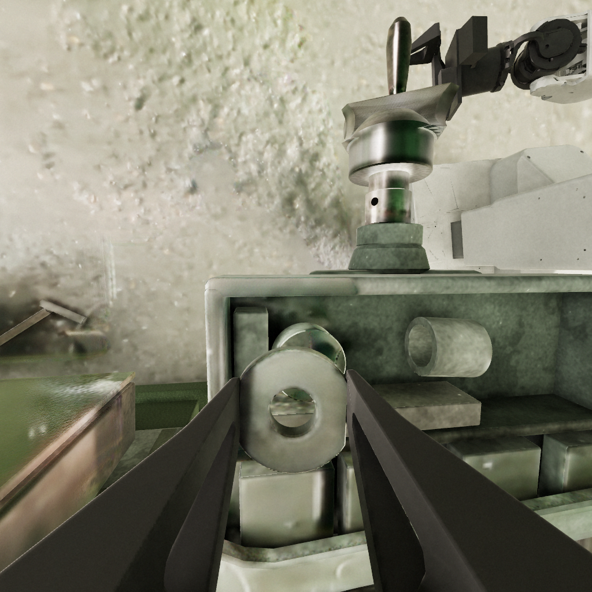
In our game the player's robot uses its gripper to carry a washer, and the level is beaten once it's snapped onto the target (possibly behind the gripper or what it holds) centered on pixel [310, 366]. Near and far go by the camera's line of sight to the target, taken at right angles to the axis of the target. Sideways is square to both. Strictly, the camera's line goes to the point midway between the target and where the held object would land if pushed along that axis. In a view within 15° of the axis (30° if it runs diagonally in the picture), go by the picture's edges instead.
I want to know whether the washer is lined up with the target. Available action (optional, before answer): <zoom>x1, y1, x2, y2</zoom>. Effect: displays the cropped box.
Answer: <zoom>120, 250, 370, 500</zoom>
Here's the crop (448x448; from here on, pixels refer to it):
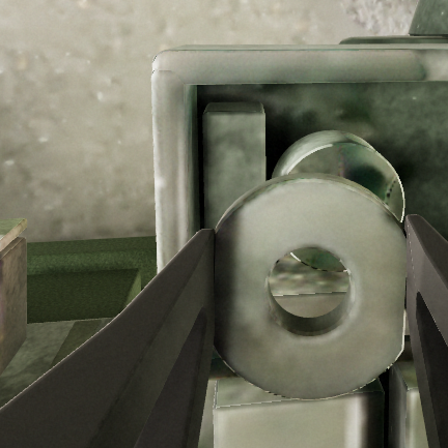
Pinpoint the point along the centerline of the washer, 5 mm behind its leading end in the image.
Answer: (309, 287)
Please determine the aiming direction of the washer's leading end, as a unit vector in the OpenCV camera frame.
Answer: [-0.01, -0.05, 1.00]
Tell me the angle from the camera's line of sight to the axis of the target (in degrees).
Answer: 22°
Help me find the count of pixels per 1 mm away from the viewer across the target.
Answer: 3.2
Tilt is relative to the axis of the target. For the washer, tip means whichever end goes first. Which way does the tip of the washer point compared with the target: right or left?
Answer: Right
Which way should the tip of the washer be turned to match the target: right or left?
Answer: Left
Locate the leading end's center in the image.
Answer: (309, 277)
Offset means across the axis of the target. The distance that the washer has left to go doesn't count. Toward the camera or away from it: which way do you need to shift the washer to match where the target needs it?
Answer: Away
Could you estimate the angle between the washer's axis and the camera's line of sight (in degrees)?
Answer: 23°
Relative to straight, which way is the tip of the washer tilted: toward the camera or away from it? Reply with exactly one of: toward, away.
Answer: away
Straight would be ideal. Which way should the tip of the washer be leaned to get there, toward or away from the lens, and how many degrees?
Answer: Toward the lens, 6°
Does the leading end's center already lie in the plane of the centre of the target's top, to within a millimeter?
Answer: No
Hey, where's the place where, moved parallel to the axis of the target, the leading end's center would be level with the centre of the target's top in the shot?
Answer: (291, 210)
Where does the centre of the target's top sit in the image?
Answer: (340, 208)
